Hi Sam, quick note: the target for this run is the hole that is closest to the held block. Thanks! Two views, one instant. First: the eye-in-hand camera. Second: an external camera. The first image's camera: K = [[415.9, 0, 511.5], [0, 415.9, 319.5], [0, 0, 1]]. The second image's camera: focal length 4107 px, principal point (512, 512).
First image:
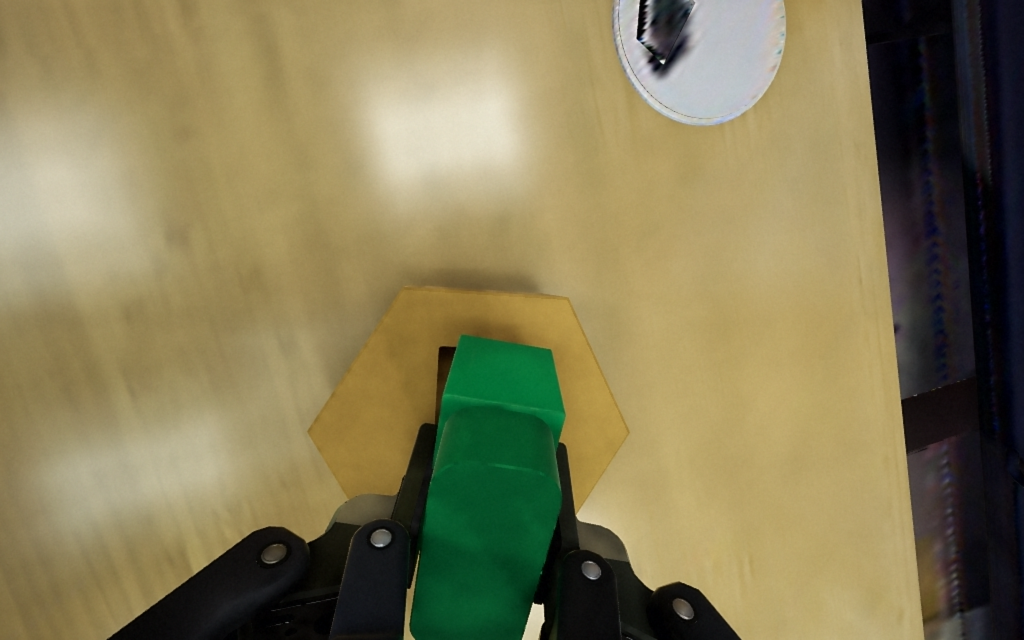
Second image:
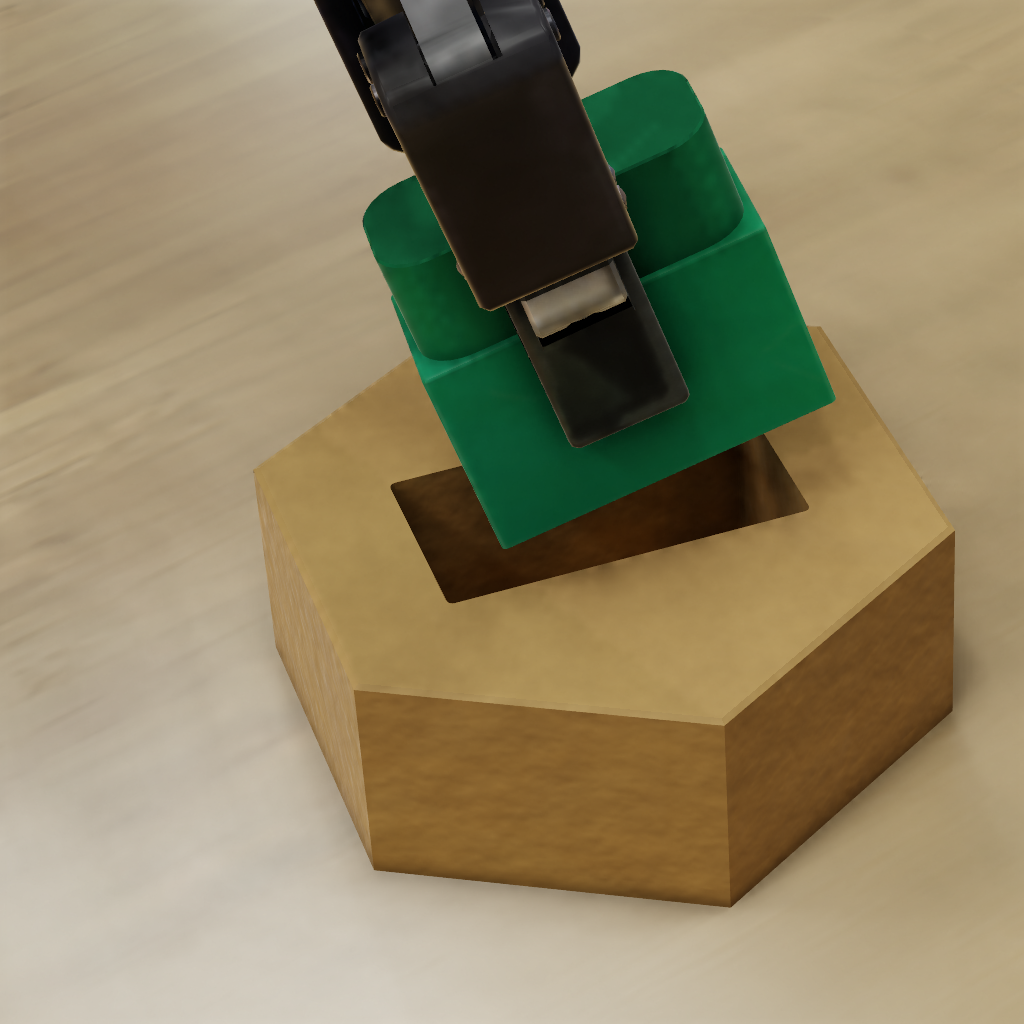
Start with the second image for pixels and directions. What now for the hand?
Swing the held block's rear end 18 degrees right and 4 degrees towards the camera, pivoting on its leading end. Twist it 5 degrees counterclockwise, as seen from its rear end. Shift the held block 9.6 mm left. Then push it straight in.
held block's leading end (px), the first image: (491, 420)
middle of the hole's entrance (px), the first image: (479, 432)
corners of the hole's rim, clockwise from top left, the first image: (438, 346), (530, 349), (518, 512), (429, 515)
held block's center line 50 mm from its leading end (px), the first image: (482, 540)
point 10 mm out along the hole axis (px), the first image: (482, 442)
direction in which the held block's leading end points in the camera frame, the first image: [0.00, -0.36, 0.93]
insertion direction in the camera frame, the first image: [-0.18, -0.10, 0.98]
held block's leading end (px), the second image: (649, 430)
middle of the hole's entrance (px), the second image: (598, 496)
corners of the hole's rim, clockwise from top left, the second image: (388, 484), (739, 394), (811, 509), (448, 604)
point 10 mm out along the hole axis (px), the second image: (595, 452)
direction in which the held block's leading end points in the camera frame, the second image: [0.36, 0.75, 0.56]
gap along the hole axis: 13.5 mm
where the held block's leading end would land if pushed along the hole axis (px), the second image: (652, 490)
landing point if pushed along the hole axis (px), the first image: (486, 409)
